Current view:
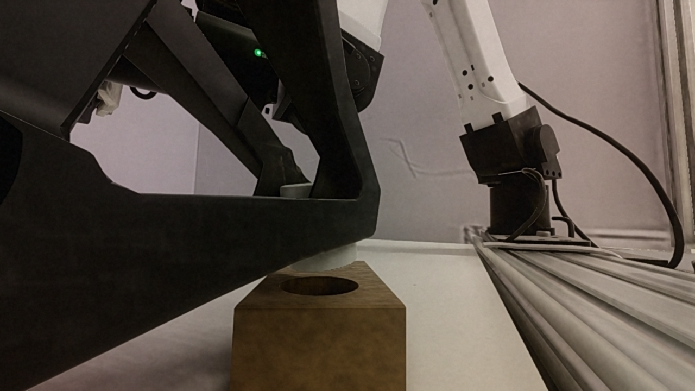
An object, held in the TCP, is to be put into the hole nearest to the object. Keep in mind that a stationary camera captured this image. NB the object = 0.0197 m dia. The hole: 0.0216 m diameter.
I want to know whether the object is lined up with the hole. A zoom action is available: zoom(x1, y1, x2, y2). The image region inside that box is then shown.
zoom(250, 190, 390, 330)
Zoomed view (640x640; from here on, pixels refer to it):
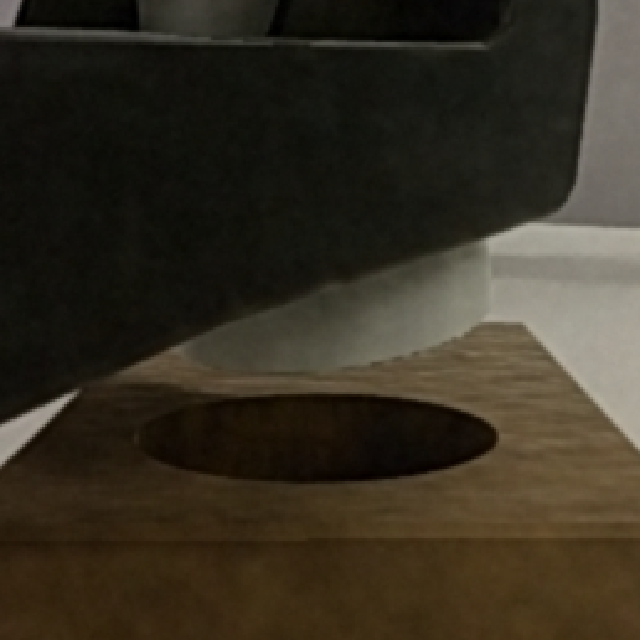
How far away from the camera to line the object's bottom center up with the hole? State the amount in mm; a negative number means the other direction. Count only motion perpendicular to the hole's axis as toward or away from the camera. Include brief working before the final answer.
Bottom at [331, 315], hole at [319, 431]
Gap along the axis ≈ 6.9 mm
Pushed straight in, it lands at [328, 432]
Its miss has a component of 0.5 px closer to the camera
Scale that way ≈ 4.06 px/mm
Offset = 0.5 / 4.06 = 0.1 mm
Answer: 0.1
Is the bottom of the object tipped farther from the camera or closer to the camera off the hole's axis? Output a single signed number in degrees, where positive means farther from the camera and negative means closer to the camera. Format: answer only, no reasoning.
9
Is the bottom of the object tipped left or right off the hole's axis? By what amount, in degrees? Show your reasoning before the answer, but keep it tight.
Bottom at [331, 315]
10 mm back along its center line: [317, 153]
If it were straight, that would be at [336, 149]
The difference has a component of 18.9 px left
At about 16.53 px/mm, that's 18.9 / 16.53 = 1.1 mm
Its back end leans asin(1.1 / 10) = 6° that way, so its bottom points right
Answer: 6 degrees right
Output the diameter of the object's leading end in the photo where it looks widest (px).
330
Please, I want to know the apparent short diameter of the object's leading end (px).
101
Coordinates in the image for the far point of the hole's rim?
[320, 393]
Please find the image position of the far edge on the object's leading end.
[329, 271]
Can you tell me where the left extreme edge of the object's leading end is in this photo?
[166, 332]
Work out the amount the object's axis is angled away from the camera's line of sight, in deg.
73
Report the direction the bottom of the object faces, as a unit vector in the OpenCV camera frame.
[0.08, 0.99, 0.08]
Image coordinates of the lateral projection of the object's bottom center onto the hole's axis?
[322, 315]
